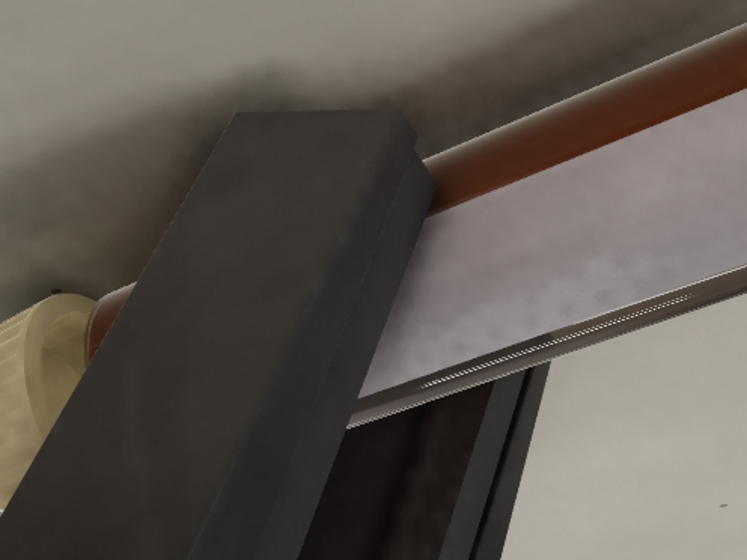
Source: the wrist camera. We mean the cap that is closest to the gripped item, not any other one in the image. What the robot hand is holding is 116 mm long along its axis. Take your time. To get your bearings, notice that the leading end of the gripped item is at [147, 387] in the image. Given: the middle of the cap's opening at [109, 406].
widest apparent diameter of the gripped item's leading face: 205 px
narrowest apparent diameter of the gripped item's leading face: 103 px
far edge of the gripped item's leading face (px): [190, 367]
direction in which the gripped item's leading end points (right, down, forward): [-0.87, 0.36, 0.34]
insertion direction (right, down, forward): [-0.85, 0.43, 0.32]
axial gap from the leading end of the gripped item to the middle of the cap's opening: 6.8 mm
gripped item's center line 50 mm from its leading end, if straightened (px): [484, 229]
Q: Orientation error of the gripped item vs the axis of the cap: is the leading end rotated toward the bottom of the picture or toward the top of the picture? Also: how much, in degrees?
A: up, 4 deg
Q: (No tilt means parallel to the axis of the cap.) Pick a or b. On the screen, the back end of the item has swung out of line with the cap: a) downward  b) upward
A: a
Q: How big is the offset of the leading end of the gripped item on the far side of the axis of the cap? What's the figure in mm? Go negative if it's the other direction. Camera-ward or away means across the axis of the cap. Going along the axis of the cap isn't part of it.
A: -0.4
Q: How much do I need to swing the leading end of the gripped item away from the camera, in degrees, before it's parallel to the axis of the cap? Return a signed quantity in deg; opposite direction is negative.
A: -1
